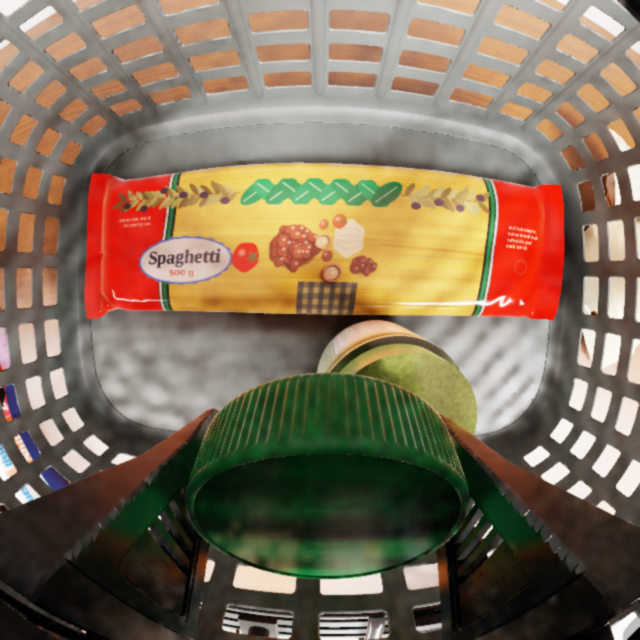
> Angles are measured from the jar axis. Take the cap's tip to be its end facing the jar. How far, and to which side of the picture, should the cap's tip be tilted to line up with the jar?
6° to the left

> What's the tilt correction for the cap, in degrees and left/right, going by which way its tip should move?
6° left

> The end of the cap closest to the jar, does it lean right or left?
It leans right.

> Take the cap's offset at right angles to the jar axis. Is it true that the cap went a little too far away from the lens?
No

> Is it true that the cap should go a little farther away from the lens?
Yes

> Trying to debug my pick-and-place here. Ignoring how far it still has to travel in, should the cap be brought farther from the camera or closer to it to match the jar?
Farther

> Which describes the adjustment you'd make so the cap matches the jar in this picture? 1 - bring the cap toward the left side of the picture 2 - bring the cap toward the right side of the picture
2

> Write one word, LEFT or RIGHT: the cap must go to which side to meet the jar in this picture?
RIGHT

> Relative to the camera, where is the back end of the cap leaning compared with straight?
Away from the camera

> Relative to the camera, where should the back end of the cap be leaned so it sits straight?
Toward the camera
